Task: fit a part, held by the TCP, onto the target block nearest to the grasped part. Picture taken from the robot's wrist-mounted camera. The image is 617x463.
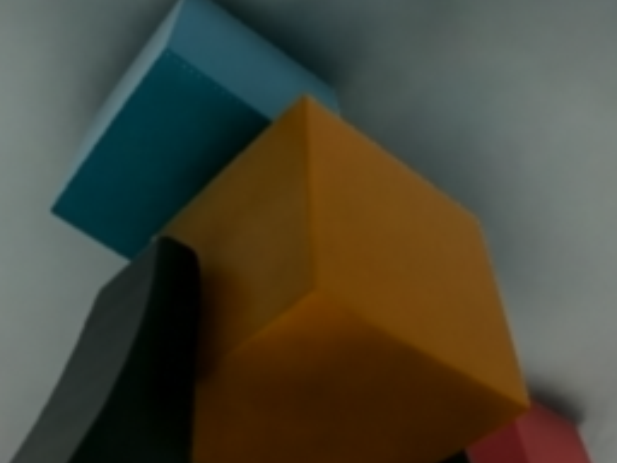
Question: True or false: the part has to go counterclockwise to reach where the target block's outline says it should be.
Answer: True.
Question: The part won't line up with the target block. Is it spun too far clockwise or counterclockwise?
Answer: It's spun 3.0° too far clockwise.
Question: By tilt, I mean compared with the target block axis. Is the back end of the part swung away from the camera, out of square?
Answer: Yes
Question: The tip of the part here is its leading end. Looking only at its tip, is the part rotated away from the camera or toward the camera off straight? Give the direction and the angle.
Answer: Toward the camera, 9.3°
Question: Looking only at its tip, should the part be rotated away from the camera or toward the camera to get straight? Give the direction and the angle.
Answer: Away from the camera, 9.3°
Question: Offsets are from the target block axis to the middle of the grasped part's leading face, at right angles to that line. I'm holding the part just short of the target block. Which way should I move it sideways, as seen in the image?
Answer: Left.
